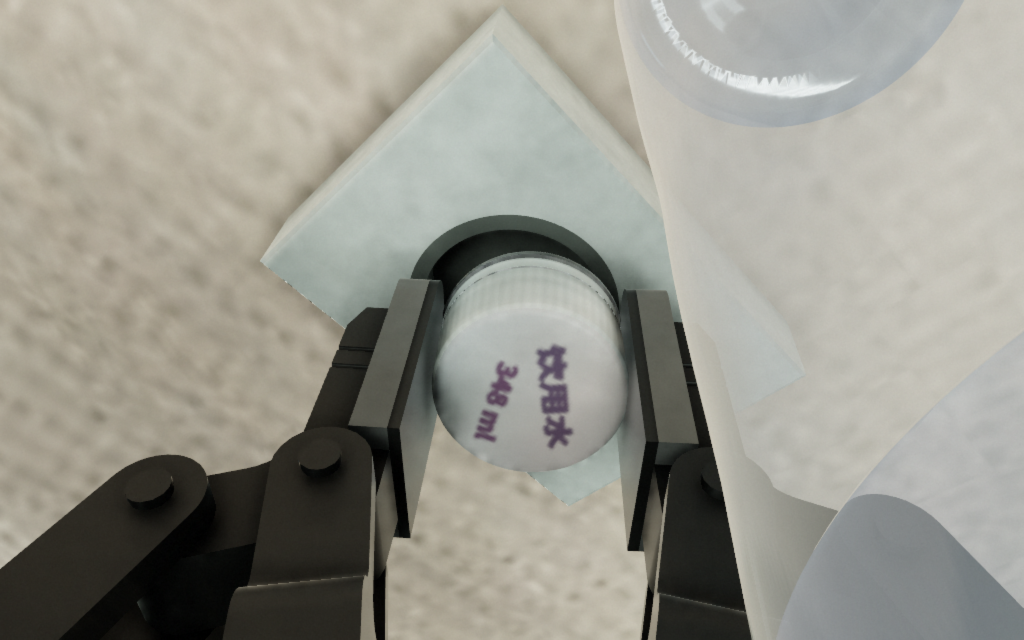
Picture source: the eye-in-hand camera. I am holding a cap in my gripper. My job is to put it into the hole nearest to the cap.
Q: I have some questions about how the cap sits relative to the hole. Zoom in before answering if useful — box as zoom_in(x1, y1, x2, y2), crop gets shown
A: zoom_in(320, 120, 680, 480)
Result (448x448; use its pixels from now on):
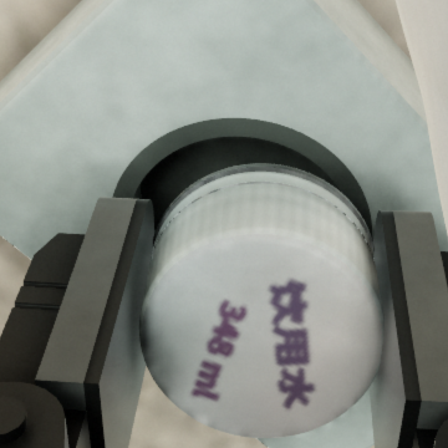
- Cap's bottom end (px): [262, 267]
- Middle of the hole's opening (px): [239, 235]
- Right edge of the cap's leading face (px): [374, 280]
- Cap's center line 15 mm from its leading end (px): [258, 324]
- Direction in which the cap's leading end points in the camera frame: [0.06, -0.45, 0.89]
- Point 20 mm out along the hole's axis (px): [228, 322]
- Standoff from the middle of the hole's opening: 10 mm
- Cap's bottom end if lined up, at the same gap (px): [234, 274]
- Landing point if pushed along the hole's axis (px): [266, 228]
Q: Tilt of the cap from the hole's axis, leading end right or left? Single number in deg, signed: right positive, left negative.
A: 0
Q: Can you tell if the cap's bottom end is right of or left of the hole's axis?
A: Right
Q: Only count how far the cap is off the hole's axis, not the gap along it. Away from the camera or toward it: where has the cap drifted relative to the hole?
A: Toward it
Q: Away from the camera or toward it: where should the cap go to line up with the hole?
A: Away from it
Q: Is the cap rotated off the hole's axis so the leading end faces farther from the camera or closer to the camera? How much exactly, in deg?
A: Farther, 9°
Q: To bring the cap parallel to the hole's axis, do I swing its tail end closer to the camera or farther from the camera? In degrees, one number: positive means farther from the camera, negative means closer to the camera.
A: 9
